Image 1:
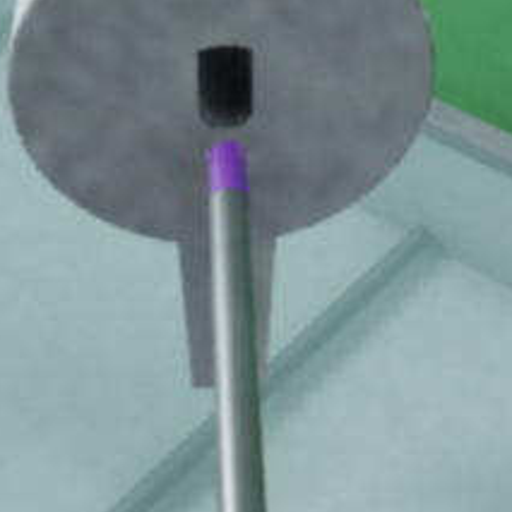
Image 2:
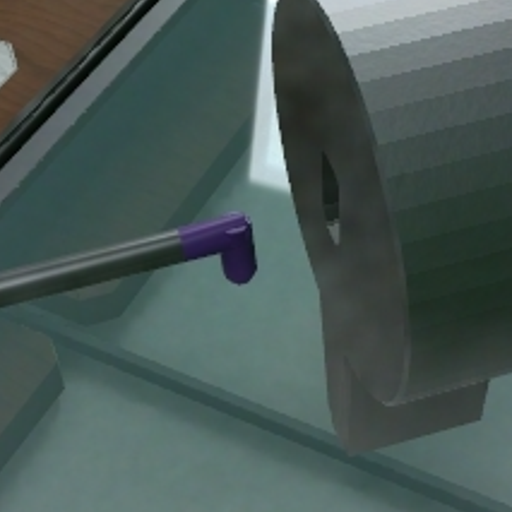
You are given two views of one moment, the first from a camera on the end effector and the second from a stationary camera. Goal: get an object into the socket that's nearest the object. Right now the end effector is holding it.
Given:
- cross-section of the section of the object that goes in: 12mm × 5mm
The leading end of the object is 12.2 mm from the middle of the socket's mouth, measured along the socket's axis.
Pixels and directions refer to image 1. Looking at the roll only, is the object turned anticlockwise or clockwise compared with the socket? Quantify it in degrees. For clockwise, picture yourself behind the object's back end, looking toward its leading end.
5 degrees anticlockwise
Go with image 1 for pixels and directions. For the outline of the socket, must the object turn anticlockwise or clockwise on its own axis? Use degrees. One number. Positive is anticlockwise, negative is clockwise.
-5
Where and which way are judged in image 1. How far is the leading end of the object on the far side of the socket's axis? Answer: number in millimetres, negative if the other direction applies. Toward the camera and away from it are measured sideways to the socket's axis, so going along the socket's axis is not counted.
5.4
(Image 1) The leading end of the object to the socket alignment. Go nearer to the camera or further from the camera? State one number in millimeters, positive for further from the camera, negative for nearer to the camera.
-5.4
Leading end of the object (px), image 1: (229, 170)
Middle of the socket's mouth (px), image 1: (225, 87)
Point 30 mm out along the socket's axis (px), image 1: (234, 228)
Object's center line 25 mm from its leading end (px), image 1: (235, 301)
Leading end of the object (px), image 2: (253, 245)
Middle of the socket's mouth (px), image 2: (330, 200)
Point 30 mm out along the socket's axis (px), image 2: (130, 250)
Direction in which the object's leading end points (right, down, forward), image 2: [0.96, -0.25, 0.12]
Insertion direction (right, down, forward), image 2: [0.96, -0.25, 0.13]
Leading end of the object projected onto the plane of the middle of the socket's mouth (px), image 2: (331, 225)
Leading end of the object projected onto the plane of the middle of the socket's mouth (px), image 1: (226, 116)
